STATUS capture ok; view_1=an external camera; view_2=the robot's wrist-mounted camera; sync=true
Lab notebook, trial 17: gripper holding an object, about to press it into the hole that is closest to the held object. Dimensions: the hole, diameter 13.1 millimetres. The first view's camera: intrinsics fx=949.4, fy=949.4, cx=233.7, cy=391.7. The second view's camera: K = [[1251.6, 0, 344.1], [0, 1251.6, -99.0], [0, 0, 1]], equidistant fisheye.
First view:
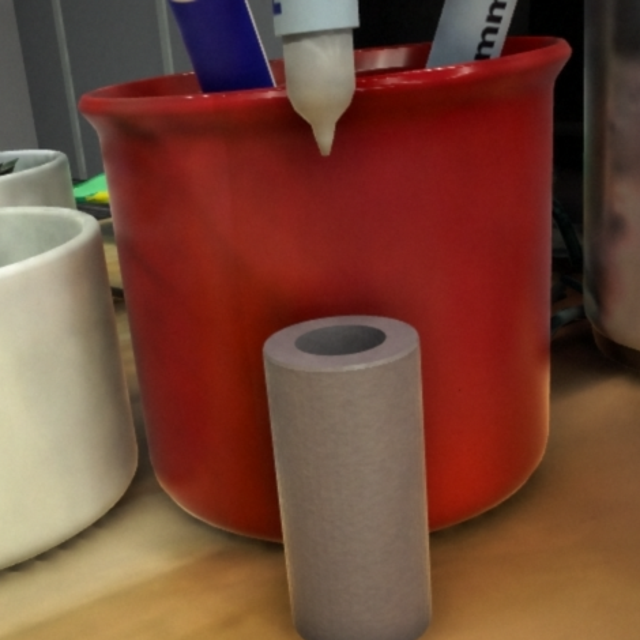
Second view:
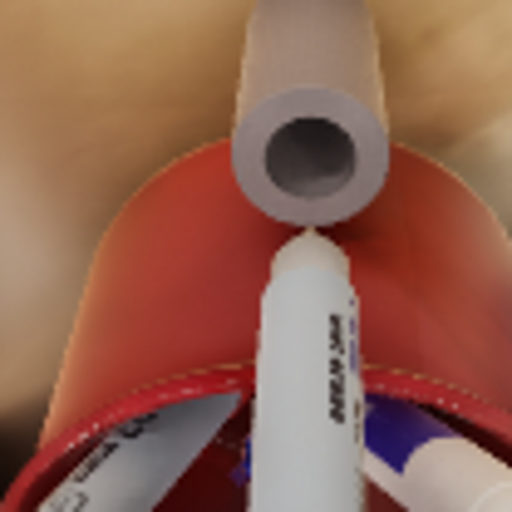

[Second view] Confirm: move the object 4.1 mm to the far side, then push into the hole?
No. Tilt the object's back end 2.3° to the near side, pivoting on its leading end. Then make that move, and guide it straight in.
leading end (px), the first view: (325, 155)
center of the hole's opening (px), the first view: (340, 339)
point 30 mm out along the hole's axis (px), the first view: (323, 124)
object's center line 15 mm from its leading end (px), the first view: (316, 31)
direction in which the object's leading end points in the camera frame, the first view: [0.11, 0.94, 0.33]
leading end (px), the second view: (311, 231)
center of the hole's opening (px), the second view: (310, 159)
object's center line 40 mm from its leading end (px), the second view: (308, 460)
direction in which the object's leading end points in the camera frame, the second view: [-0.02, -0.31, 0.95]
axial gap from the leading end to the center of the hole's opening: 26.6 mm
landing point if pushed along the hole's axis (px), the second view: (311, 133)
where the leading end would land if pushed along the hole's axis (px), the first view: (340, 349)
